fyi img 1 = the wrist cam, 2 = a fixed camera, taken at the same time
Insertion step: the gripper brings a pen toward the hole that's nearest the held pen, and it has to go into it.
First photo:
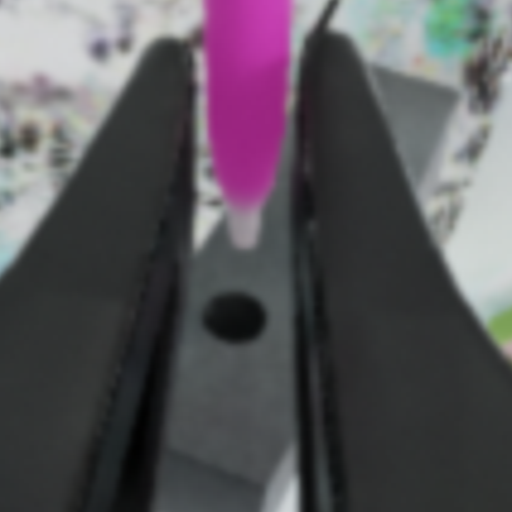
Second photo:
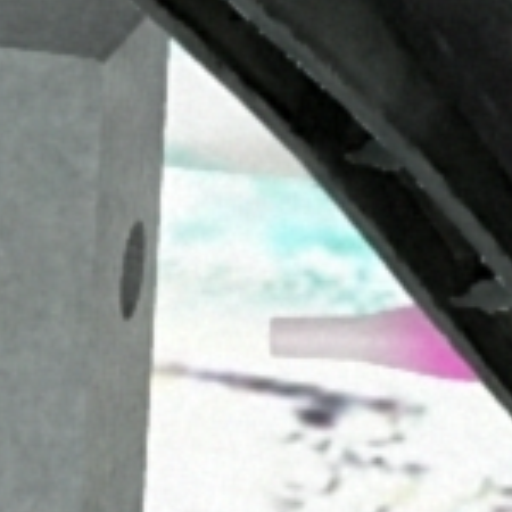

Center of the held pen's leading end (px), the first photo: [243, 238]
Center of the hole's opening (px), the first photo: [234, 317]
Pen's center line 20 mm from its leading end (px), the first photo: [245, 132]
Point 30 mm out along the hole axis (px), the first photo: [253, 146]
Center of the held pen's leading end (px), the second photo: [272, 337]
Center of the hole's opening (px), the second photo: [132, 270]
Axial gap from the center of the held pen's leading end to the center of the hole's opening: 9.7 mm
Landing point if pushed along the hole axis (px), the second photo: [135, 319]
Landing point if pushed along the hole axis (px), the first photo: [238, 287]
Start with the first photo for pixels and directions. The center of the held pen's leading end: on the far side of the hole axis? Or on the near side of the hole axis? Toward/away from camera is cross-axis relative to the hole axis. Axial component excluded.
Far side
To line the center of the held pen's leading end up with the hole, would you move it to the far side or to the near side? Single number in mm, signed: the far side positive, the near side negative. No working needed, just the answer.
-4.3
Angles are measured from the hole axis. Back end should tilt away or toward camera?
away
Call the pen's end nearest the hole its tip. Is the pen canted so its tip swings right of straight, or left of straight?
Right
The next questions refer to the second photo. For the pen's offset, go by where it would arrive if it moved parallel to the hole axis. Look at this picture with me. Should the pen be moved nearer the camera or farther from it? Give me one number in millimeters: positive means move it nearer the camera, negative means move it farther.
+2.8 mm
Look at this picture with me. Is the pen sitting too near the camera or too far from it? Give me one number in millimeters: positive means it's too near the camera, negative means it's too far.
-2.8 mm
